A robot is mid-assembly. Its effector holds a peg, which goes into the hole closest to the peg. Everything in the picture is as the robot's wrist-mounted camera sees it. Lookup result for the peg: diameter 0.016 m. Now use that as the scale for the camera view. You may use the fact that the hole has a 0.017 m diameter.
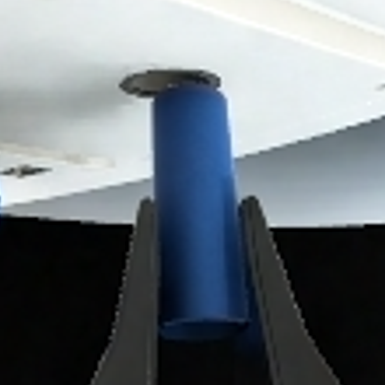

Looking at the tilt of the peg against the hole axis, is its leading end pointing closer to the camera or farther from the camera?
Farther

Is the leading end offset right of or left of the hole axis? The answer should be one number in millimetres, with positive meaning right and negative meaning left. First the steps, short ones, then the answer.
Leading end at (189,103), hole at (170,85)
Gap along the axis ≈ 4.2 mm
Pushed straight in, it lands at (188,84)
Its miss has a component of 17.7 px right
Scale that way ≈ 4.7 px/mm
Offset = 17.7 / 4.7 = 3.8 mm
Answer: 3.8

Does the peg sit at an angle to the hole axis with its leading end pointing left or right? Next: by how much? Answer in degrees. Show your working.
Leading end at (189,103)
30 mm back along its center line: (197,234)
If it were straight, that would be at (194,245)
The difference has a component of 2.0 px right
At about 5.24 px/mm, that's 2.0 / 5.24 = 0.4 mm
Its back end leans asin(0.4 / 30) = 1° that way, so its leading end points left
Answer: Left, 1 degree

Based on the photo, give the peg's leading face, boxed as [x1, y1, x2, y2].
[151, 81, 227, 123]

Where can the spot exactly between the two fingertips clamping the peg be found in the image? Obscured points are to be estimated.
(201,212)

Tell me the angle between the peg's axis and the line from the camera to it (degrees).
56 degrees
